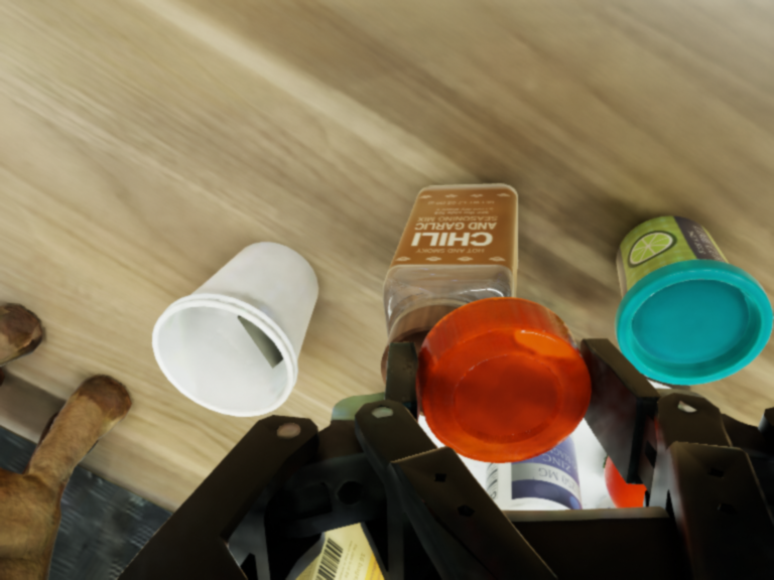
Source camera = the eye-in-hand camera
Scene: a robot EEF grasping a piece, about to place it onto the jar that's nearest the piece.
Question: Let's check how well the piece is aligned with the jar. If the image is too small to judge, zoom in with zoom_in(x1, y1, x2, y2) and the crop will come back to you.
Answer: zoom_in(310, 60, 760, 510)
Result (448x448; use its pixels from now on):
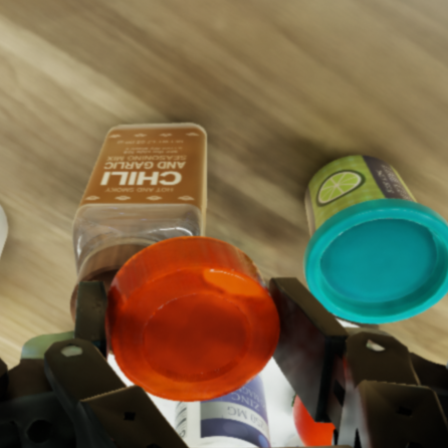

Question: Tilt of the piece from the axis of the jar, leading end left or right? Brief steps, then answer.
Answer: Leading end at (185, 305)
10 mm back along its center line: (192, 327)
If it were straight, that would be at (183, 329)
The difference has a component of 8.0 px right
At about 3.88 px/mm, that's 8.0 / 3.88 = 2.1 mm
Its back end leans asin(2.1 / 10) = 12° that way, so its leading end points left
Answer: left

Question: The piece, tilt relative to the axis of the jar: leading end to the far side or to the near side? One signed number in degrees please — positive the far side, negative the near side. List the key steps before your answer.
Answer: Leading end at (185, 305)
10 mm back along its center line: (192, 327)
If it were straight, that would be at (183, 329)
The difference has a component of 2.9 px to the near side
At about 2.9 px/mm, that's 2.9 / 2.9 = 1.0 mm
Its back end leans asin(1.0 / 10) = 6° that way, so its leading end points to the far side
Answer: 6

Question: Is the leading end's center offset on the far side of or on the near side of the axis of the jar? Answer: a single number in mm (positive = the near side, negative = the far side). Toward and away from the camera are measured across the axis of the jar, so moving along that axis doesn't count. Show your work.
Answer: Leading end at (185, 305), jar at (129, 314)
Gap along the axis ≈ 8.5 mm
Pushed straight on, it lands at (186, 287)
Its miss has a component of 35.4 px to the near side
Scale that way ≈ 2.64 px/mm
Offset = 35.4 / 2.64 = 13.4 mm
Answer: 13.4

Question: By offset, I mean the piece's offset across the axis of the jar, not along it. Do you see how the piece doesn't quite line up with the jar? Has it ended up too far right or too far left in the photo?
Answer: It's ended up too far right.
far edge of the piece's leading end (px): (177, 368)
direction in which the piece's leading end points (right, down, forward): [-0.01, -0.45, 0.89]
